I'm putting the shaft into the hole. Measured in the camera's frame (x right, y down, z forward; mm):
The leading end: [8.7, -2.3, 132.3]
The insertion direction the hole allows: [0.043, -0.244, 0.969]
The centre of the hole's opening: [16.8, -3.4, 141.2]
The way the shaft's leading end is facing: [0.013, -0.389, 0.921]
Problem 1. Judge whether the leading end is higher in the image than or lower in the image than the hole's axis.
higher

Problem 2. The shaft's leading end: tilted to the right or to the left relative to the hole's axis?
left

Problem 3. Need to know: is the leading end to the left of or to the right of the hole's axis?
left

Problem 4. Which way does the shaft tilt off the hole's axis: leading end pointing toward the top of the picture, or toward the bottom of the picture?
up
